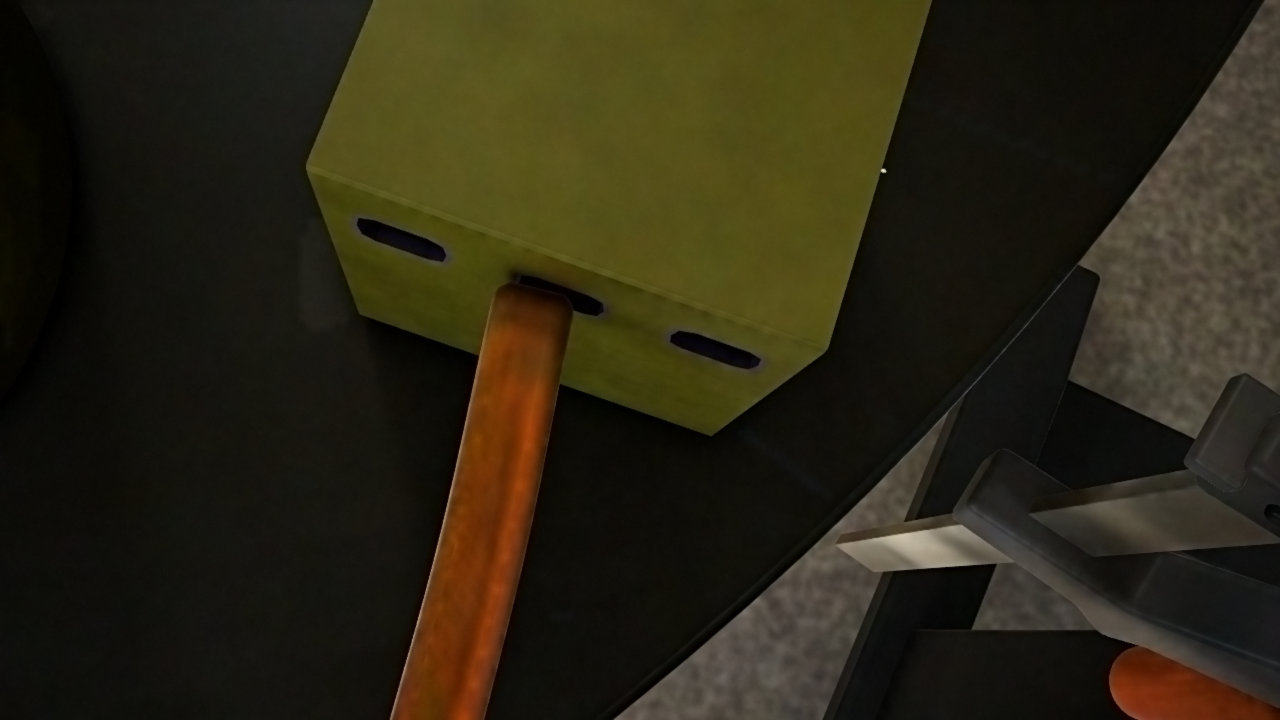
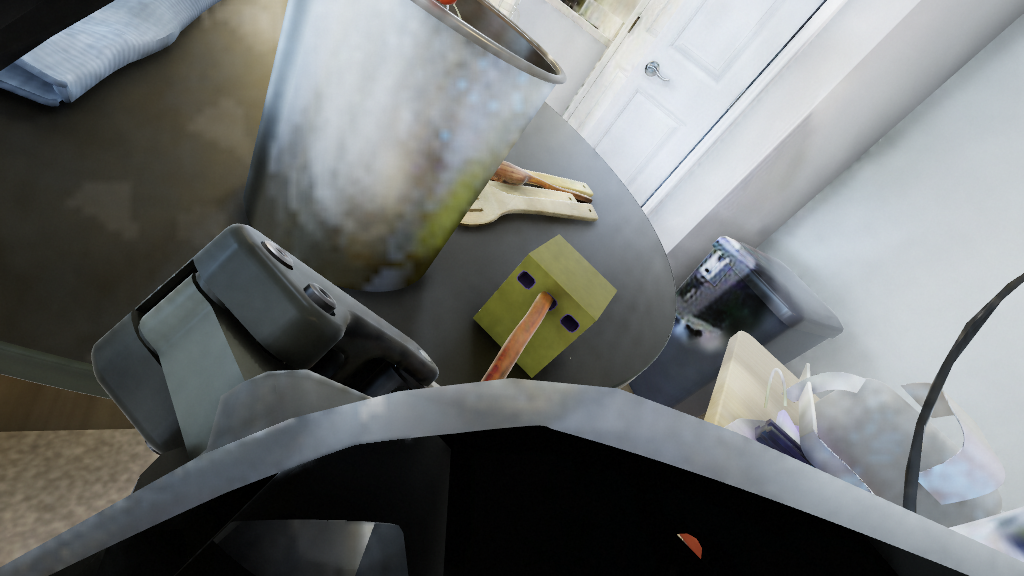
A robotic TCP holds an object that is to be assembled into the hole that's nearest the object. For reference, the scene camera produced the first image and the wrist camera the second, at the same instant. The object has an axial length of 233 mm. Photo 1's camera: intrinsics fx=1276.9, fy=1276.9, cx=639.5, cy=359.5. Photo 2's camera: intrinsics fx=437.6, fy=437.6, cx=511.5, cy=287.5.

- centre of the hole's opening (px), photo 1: (559, 295)
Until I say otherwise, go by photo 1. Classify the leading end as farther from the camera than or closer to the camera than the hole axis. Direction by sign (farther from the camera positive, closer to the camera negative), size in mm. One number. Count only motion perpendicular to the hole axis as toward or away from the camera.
-1.6
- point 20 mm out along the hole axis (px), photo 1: (502, 455)
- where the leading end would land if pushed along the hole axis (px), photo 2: (546, 296)
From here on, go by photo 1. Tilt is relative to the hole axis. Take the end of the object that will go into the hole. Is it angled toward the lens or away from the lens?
Away from the lens
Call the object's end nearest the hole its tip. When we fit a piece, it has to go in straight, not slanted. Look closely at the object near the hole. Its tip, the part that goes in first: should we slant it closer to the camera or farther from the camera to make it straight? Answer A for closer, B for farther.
A
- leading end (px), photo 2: (545, 297)
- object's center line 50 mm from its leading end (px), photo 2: (522, 333)
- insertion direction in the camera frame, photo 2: [0.42, -0.32, 0.85]
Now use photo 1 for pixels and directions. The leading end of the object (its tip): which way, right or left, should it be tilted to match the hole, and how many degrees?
Right, 6.4°
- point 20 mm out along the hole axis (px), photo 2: (536, 312)
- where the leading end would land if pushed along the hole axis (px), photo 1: (538, 284)
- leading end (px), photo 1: (536, 292)
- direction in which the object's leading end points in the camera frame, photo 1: [0.19, -0.95, 0.26]
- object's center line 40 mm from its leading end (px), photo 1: (456, 637)
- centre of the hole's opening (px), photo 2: (547, 301)
